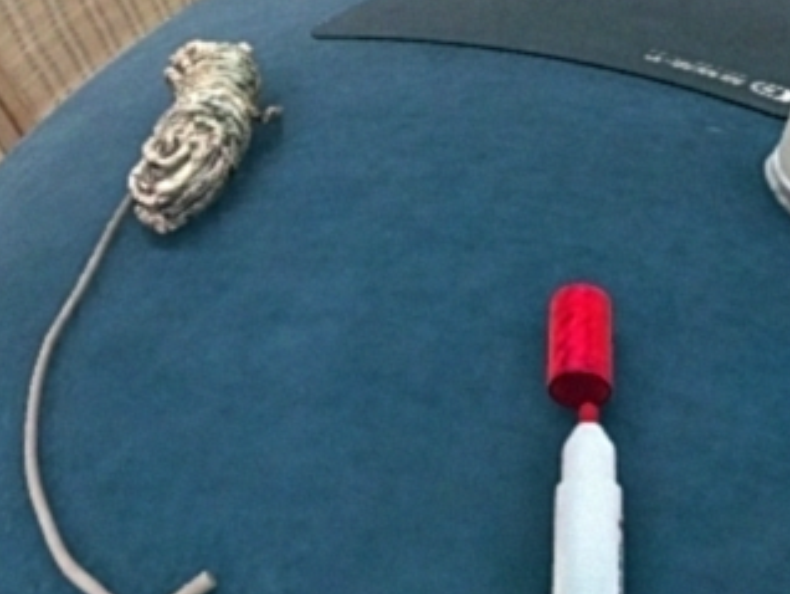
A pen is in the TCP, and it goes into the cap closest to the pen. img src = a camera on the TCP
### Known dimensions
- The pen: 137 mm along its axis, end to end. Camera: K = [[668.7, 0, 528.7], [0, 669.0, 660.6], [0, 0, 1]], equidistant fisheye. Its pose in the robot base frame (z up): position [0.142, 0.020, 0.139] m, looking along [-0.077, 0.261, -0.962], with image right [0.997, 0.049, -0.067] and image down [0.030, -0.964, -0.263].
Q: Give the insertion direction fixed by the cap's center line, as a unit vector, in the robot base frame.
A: [0.00, 1.00, 0.00]

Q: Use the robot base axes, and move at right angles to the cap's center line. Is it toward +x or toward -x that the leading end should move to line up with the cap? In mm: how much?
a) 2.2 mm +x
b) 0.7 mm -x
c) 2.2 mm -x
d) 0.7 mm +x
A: c

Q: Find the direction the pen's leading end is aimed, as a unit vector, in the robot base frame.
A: [-0.01, 1.00, 0.00]

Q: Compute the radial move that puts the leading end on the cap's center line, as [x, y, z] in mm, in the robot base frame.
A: [-2.2, 0.0, -1.5]

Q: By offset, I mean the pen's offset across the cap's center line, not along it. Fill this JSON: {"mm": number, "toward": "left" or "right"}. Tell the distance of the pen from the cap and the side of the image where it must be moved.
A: {"mm": 2.2, "toward": "left"}
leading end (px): (588, 405)
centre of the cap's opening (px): (579, 391)
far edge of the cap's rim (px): (579, 407)
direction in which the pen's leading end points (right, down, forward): [0.04, -0.96, 0.27]
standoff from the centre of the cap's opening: 5.5 mm
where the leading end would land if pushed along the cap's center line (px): (588, 387)
